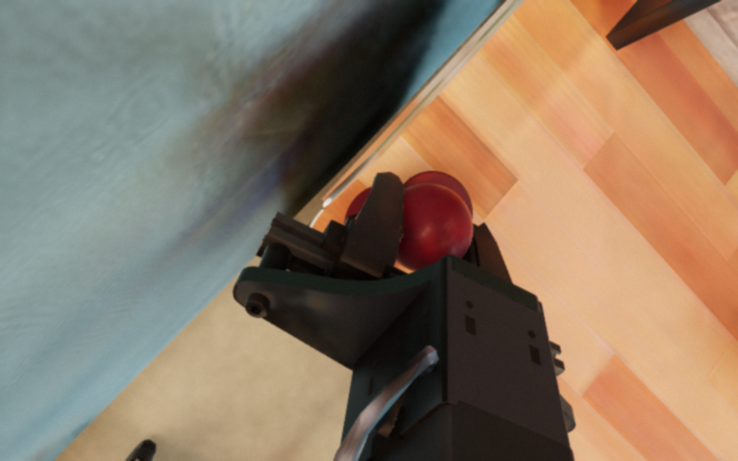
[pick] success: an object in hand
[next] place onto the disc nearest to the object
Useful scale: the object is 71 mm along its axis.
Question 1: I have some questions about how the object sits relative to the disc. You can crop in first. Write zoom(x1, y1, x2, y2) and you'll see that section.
zoom(230, 160, 520, 450)
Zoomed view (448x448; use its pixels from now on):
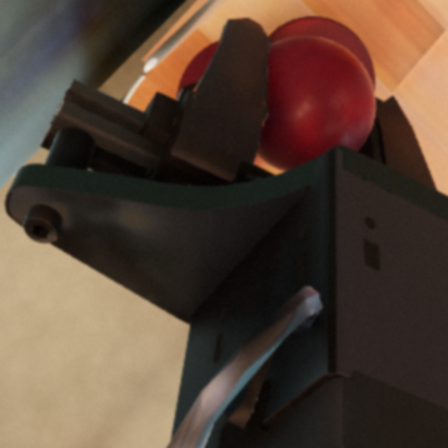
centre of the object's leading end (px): [240, 103]
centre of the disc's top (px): [315, 82]
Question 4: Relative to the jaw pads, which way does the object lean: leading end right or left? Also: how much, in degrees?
0 degrees
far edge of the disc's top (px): [377, 82]
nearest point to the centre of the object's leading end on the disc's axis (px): [316, 82]
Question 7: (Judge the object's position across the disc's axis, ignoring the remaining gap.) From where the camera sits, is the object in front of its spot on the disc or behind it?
in front
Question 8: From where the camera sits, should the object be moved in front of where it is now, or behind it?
behind
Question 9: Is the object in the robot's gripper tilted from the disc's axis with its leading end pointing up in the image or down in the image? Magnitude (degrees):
0 degrees
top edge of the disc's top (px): [315, 15]
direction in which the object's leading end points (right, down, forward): [-0.23, -0.02, 0.97]
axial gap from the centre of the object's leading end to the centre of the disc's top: 1 mm
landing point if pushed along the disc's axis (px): [240, 103]
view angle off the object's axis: 15 degrees
